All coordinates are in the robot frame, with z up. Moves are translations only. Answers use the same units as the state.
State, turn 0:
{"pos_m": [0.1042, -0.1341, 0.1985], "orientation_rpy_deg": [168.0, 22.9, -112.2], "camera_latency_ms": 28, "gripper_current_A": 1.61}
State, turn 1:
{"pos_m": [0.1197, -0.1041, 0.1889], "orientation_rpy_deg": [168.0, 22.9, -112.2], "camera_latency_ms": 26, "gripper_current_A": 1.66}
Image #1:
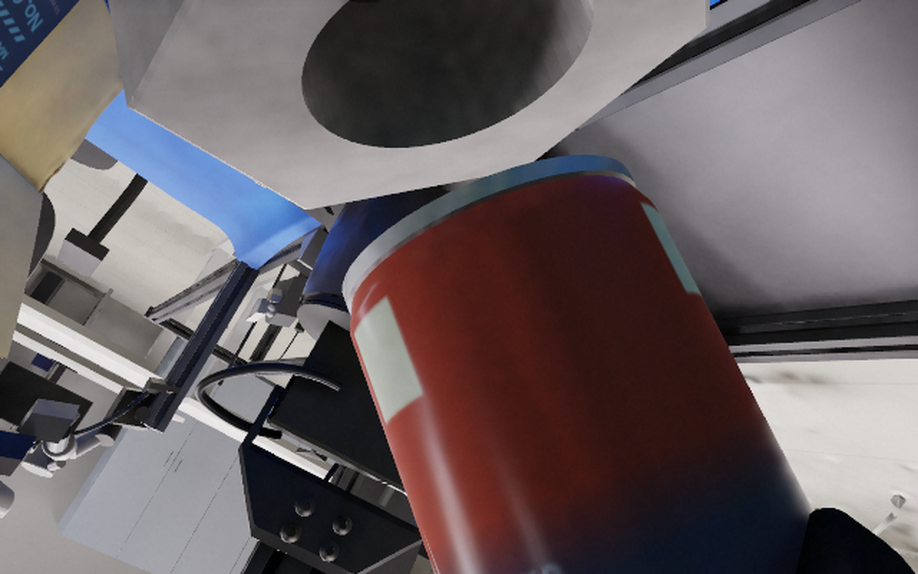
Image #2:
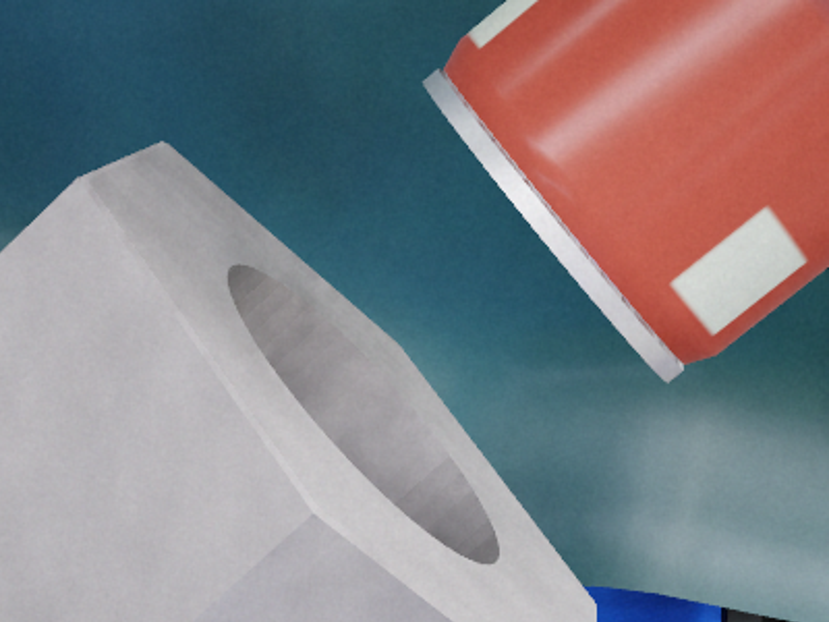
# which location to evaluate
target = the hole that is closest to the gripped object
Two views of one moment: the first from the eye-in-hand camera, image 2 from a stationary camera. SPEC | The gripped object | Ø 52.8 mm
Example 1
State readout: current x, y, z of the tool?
[0.1197, -0.1041, 0.1889]
